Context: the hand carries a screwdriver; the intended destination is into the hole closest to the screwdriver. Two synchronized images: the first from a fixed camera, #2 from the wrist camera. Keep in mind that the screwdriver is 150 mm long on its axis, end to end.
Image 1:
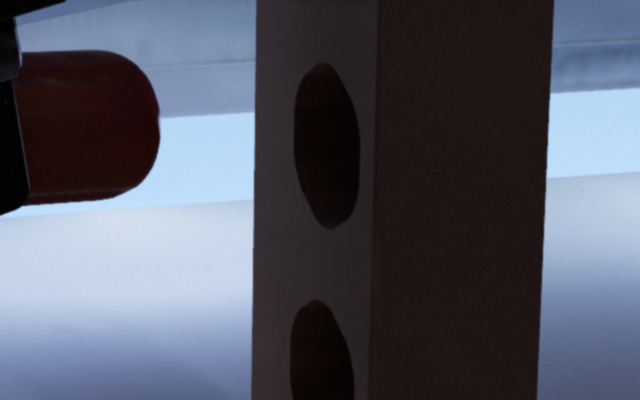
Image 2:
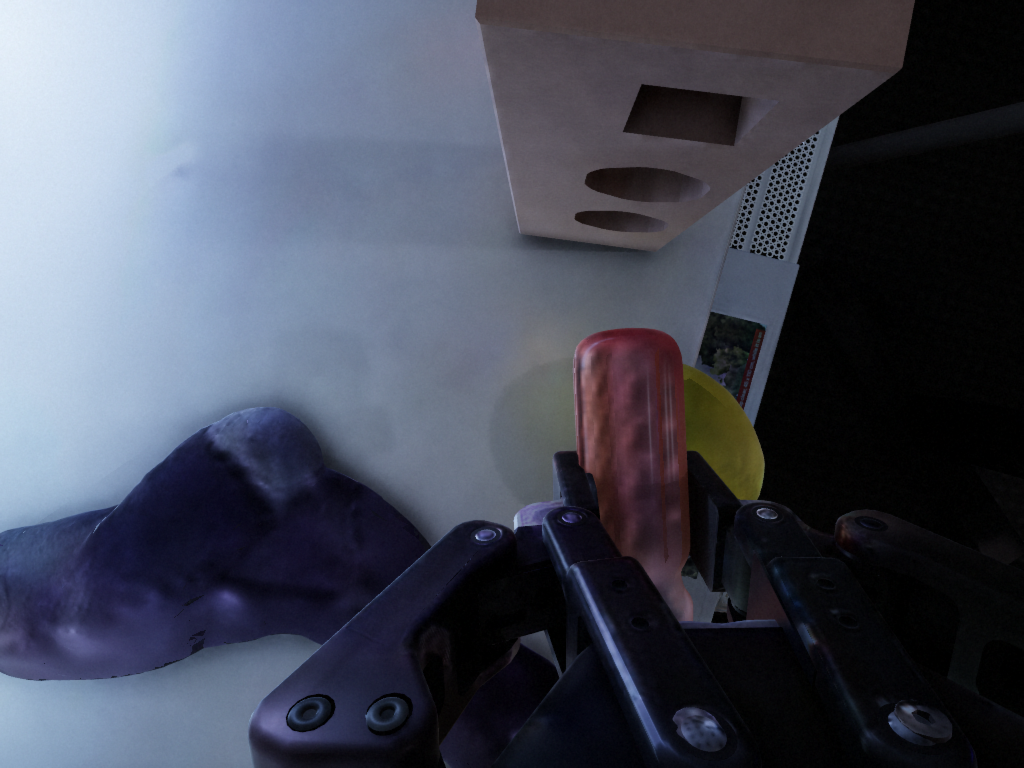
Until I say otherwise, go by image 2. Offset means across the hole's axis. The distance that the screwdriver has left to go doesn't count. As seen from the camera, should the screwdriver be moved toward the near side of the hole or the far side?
far

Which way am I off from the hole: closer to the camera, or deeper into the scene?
Closer to the camera.

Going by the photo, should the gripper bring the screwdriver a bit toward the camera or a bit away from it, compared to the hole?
A bit away from the camera, 8 mm.

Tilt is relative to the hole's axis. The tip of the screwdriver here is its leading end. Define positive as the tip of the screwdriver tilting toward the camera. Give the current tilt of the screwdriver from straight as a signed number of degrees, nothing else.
-2

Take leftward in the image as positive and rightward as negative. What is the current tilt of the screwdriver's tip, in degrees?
11°
